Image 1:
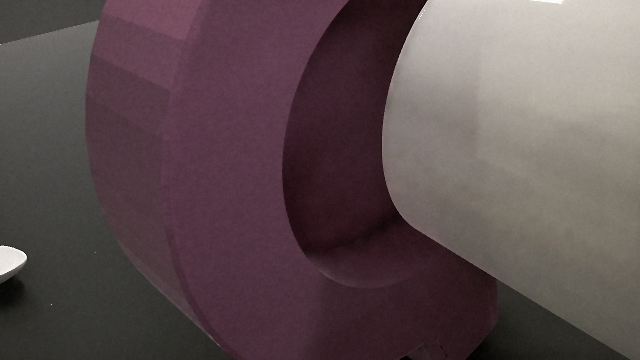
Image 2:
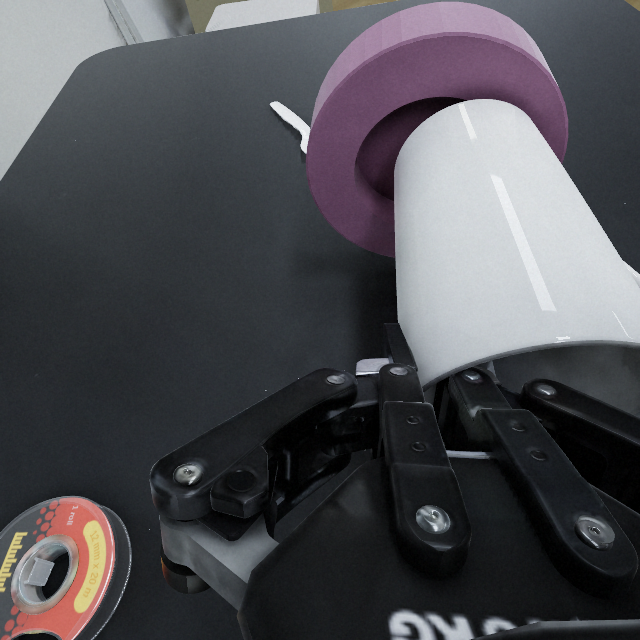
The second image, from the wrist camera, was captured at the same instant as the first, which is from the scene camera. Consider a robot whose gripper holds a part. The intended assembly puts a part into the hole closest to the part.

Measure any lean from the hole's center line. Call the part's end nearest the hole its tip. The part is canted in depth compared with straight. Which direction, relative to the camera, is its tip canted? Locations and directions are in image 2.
Toward the camera
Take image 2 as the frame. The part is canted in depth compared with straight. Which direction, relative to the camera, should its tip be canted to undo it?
Away from the camera
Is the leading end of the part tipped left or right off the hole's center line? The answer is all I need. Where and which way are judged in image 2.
left
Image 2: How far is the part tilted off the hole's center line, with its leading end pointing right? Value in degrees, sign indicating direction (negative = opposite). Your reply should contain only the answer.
-3
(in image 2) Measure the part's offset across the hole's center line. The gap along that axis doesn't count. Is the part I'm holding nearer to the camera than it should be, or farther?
It's nearer than it should be.
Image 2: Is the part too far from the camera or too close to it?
Too close to the camera, by 1.8 mm.
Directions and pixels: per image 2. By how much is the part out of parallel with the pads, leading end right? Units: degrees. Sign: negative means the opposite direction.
-2
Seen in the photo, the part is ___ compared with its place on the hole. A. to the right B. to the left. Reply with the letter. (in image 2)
A
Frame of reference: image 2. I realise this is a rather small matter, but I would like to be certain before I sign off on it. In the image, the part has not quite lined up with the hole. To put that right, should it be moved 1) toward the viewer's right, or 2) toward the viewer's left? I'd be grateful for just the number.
2
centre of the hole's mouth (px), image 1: (418, 132)
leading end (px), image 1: (475, 95)
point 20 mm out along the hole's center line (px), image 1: (489, 158)
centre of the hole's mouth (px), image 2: (429, 172)
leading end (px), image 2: (463, 165)
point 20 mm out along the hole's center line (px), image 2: (431, 196)
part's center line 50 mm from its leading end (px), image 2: (484, 237)
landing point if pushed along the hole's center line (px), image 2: (462, 161)
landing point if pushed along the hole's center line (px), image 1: (465, 92)
